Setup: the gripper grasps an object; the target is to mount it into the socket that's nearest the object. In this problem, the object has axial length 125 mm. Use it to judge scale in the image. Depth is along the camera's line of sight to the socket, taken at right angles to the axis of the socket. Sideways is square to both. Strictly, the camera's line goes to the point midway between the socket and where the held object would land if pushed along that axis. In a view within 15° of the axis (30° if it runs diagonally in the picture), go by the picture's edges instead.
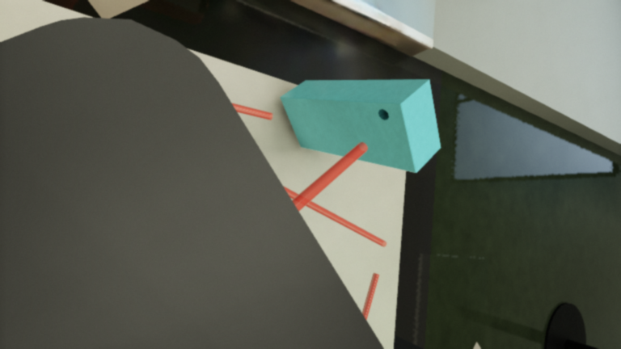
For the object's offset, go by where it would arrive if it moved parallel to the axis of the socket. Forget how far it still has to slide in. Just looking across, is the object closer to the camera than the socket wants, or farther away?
closer
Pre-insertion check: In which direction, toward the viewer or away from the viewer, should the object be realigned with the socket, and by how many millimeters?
Away from the viewer, 3.4 mm
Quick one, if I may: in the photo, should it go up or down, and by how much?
Up, 5.9 mm
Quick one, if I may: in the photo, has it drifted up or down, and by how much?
Down, 5.9 mm
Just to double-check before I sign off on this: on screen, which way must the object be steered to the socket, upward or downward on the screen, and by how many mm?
Upward, 5.9 mm
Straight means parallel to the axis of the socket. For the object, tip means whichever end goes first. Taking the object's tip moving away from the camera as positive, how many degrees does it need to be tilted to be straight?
-5°
